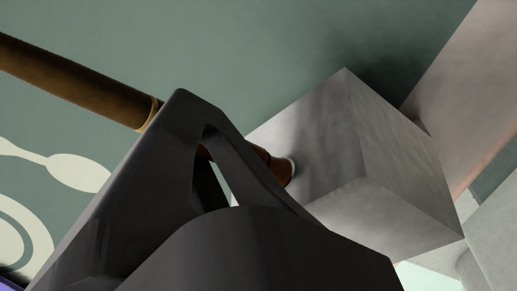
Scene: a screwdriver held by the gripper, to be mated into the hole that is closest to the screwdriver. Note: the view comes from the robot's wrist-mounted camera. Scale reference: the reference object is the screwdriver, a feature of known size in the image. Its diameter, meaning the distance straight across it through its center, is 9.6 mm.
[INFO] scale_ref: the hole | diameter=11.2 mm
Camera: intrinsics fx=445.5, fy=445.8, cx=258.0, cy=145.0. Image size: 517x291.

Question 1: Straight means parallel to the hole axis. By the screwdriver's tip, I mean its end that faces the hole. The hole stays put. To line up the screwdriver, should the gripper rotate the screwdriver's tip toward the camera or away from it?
Rotate the tip 3.6° toward the camera.
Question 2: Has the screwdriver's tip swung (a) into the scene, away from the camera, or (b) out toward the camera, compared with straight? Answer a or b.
a
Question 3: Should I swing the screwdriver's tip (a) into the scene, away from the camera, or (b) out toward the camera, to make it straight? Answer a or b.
b
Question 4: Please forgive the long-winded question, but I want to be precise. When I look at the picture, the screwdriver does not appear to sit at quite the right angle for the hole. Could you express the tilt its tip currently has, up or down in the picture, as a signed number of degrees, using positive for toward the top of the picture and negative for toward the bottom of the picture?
+3.6°
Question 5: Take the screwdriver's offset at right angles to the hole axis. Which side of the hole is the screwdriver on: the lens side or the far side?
the lens side
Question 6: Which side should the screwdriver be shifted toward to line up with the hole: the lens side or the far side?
the far side
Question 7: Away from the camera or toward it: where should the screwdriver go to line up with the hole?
Away from it
